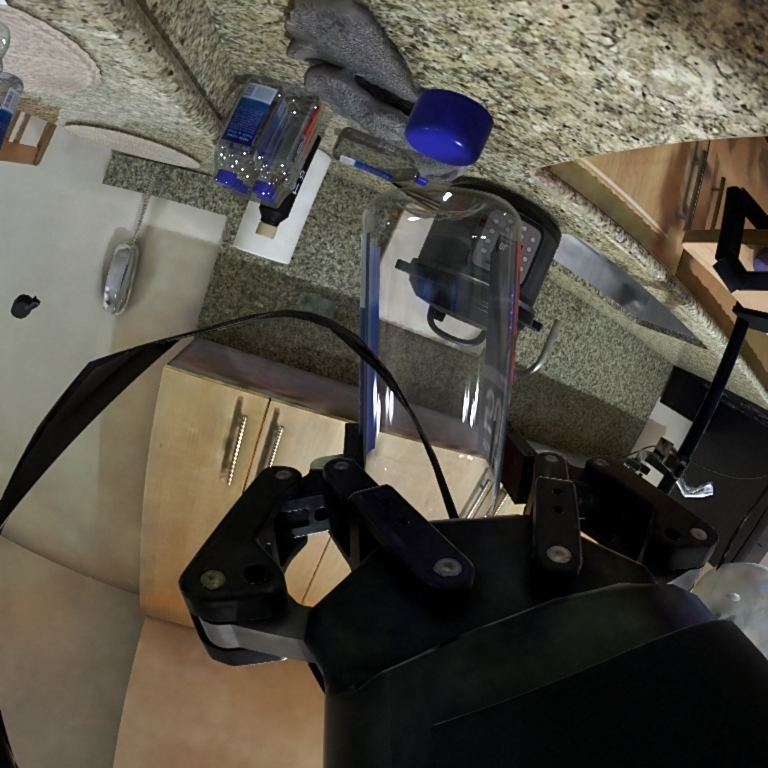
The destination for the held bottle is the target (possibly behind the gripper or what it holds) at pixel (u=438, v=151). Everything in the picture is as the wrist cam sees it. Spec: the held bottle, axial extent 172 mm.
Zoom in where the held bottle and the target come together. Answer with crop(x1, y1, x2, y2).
crop(280, 60, 610, 390)
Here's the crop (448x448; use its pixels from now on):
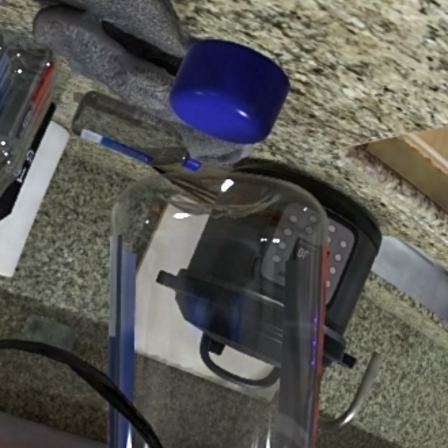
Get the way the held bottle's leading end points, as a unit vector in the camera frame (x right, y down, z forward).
[0.02, -0.97, -0.24]
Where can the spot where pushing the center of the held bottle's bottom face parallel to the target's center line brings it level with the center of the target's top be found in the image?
(235,148)
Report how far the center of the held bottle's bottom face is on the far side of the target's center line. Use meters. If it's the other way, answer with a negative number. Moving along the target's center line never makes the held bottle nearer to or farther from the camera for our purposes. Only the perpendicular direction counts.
0.0131
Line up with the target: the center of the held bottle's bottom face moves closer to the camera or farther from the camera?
Closer
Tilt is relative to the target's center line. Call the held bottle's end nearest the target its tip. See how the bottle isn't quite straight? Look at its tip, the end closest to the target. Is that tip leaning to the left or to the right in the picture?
Left
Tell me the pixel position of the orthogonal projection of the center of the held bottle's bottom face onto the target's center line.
(195,169)
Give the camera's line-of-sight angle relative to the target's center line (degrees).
69
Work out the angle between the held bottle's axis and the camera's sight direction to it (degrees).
76
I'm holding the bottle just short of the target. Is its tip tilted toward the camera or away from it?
Away from the camera.
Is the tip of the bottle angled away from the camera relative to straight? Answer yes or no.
yes
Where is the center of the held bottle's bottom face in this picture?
(217,190)
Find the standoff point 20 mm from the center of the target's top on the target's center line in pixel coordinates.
(188,184)
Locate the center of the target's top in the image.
(214,124)
